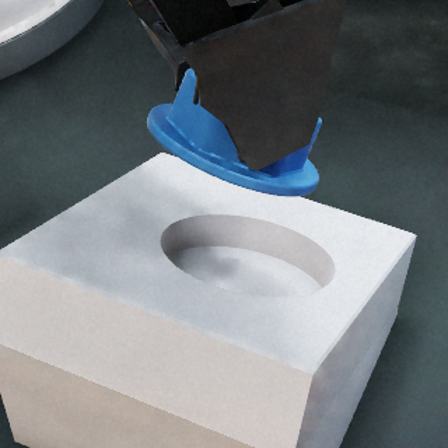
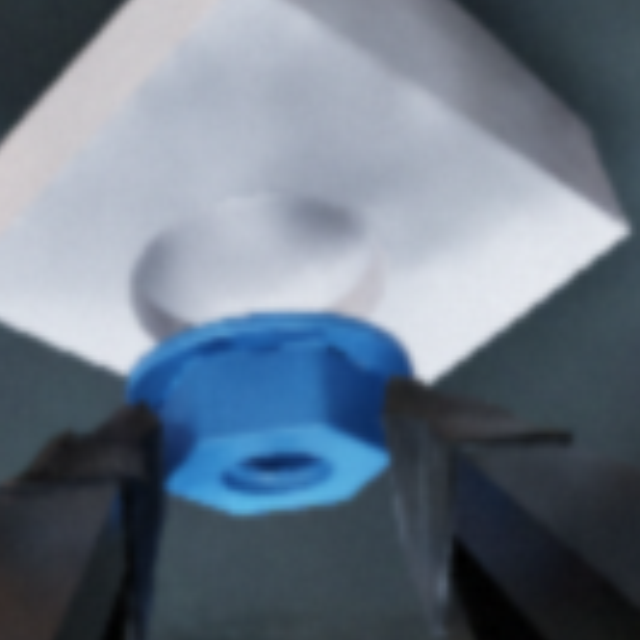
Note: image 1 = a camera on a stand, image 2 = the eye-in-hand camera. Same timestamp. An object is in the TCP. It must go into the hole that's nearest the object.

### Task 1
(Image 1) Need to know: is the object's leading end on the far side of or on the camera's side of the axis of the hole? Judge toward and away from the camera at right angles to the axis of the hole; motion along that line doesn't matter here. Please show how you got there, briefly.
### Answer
Image 1: leading end at [230, 154], hole at [248, 253]
Image 2: leading end at [269, 378], hole at [259, 288]
Let g be the gap along the axis, d the offset away from image 1's camera, and s the offset to the right in image 1
s ≈ -6.9 mm
In image 1 it looks 17.6 mm out along the axis: 0.9 g + 0.43 d + 0.01 s = 17.6
In image 2 it looks -0.3 mm across the axis (right is positive): 0.88 d - 0.47 s = -0.3
Solving: g = 21.6 mm, d = -4.0 mm
Answer: Camera's side
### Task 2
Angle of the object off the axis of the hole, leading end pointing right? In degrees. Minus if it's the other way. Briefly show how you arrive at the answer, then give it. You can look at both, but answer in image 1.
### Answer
Leading end at [230, 154]
10 mm back along its center line: [250, 106]
If it were straight, that would be at [240, 104]
The difference has a component of 10.5 px right
At about 5.39 px/mm, that's 10.5 / 5.39 = 1.9 mm
Its rear end leans asin(1.9 / 10) = 11° that way, so its leading end points left
Answer: -11
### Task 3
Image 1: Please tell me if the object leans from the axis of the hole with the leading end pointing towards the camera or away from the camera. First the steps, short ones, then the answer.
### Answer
If it were straight, the object would be seen about 69° from end-on
It's seen about 73° from end-on
Its rear end leans 73 - 69 = 4° away from the camera, so its leading end points towards the camera
Answer: Towards
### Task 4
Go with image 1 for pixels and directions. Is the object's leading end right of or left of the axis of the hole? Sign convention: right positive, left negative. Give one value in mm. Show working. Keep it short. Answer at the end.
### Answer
Leading end at [230, 154], hole at [248, 253]
Gap along the axis ≈ 21.5 mm
Pushed straight in, it lands at [212, 254]
Its miss has a component of 35.1 px left
Scale that way ≈ 5.06 px/mm
Offset = 35.1 / 5.06 = 6.9 mm
Answer: -6.9
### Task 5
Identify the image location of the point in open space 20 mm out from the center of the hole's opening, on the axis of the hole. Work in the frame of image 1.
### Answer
[266, 160]
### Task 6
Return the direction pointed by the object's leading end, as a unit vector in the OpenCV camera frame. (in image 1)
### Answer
[-0.36, 0.87, 0.33]
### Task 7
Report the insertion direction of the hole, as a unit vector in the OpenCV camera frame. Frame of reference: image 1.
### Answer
[-0.16, 0.91, 0.39]
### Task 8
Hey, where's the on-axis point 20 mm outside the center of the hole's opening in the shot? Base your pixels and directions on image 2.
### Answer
[275, 407]
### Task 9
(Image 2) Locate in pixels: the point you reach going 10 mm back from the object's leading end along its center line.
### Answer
[276, 455]
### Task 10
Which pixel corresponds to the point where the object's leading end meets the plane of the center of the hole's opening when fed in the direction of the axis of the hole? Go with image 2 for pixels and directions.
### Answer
[251, 248]
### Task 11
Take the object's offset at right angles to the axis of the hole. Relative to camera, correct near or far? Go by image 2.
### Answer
Far
